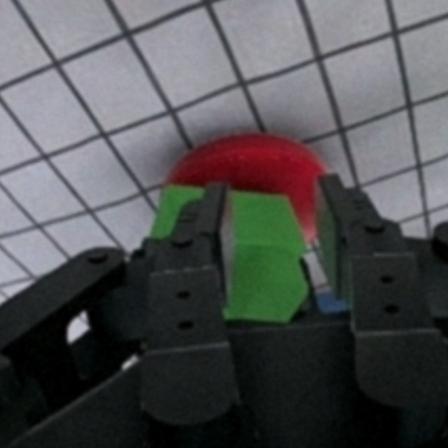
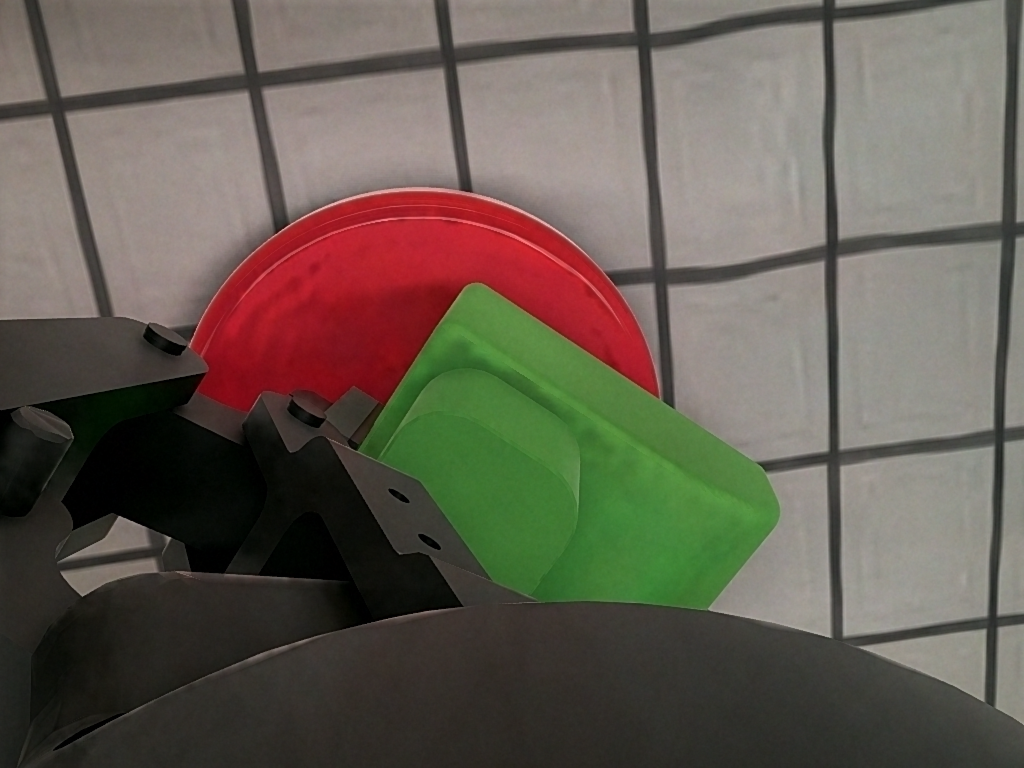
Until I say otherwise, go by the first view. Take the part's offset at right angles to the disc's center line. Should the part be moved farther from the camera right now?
Yes
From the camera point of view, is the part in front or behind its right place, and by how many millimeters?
In front, 5.4 mm
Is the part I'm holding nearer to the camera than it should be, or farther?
It's nearer than it should be.
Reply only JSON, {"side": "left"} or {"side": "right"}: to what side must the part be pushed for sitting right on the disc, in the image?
{"side": "right"}
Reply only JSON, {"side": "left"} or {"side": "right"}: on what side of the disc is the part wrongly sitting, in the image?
{"side": "left"}
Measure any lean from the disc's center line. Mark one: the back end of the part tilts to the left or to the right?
right
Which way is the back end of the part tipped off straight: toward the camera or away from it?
The back end is tipped toward the camera.
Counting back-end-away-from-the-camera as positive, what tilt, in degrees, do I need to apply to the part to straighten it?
2 degrees
